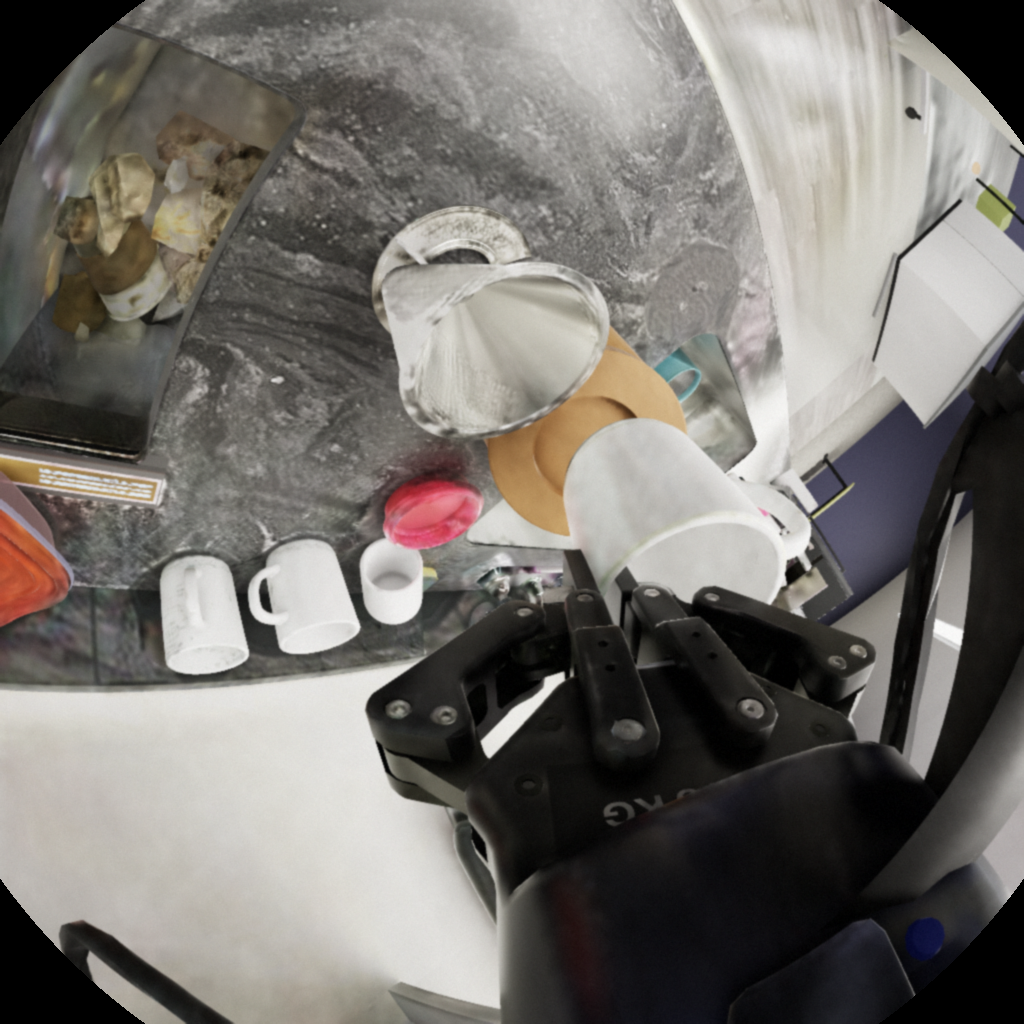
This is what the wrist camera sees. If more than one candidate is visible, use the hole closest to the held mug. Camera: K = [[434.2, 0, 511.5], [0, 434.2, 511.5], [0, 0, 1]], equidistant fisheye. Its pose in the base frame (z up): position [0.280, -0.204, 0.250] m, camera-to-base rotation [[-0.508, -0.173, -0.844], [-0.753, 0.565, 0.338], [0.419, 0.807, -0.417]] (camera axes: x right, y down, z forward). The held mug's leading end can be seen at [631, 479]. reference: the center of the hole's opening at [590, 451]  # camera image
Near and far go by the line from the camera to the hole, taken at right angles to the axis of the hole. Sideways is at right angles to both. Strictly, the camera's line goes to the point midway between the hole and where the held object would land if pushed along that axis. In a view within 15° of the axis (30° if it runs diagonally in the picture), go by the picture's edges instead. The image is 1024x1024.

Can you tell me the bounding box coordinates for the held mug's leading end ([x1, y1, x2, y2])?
[564, 417, 693, 534]
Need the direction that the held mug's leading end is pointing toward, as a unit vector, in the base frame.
[-0.57, -0.01, -0.82]
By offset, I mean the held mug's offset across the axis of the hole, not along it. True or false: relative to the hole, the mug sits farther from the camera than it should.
False
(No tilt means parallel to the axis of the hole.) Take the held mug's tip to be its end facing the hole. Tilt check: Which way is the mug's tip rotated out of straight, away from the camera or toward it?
The tip is rotated 6° toward the camera.
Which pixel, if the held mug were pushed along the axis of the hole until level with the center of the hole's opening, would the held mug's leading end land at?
[606, 433]
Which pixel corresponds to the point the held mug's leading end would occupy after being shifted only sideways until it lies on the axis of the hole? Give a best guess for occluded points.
[610, 502]
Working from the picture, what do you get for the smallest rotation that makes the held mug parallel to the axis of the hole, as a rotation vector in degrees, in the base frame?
[1, 6, 0]
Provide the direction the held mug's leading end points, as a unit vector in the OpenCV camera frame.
[-0.04, -0.57, 0.82]
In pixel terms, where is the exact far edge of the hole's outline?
[612, 497]
